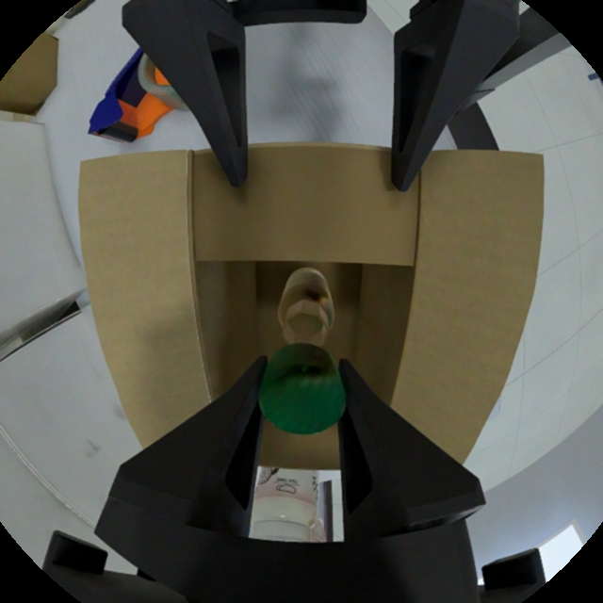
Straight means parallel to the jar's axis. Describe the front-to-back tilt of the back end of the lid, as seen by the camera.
Leaning toward the camera

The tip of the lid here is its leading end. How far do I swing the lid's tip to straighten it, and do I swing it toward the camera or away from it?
7.6°, toward the camera

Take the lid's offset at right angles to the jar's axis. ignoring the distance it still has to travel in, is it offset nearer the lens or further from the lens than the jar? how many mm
further from the lens, 3.8 mm
